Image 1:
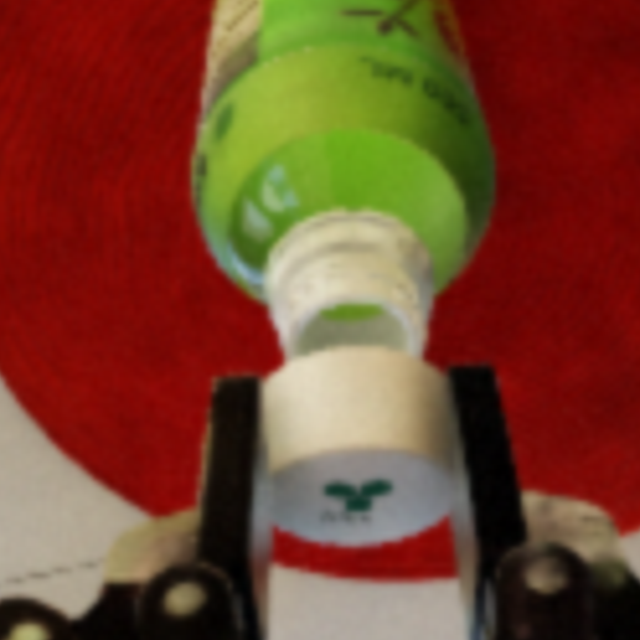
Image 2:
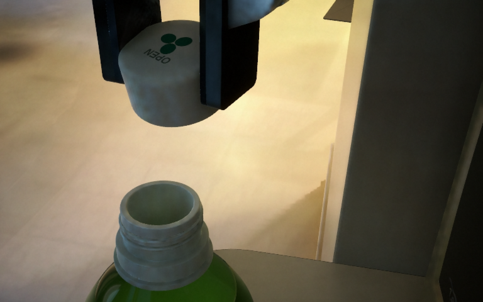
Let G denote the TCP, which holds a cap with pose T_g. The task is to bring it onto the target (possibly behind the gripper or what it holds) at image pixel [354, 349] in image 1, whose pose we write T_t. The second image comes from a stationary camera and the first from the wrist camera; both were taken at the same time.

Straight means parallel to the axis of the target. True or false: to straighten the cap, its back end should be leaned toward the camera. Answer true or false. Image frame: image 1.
true

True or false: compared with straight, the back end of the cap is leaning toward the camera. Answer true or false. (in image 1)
false

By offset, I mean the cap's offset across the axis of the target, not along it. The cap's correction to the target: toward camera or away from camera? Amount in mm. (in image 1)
Away from camera, 14.7 mm.

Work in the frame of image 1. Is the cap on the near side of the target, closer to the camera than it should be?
Yes

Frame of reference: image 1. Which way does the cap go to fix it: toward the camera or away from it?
Away from the camera, 14.7 mm.
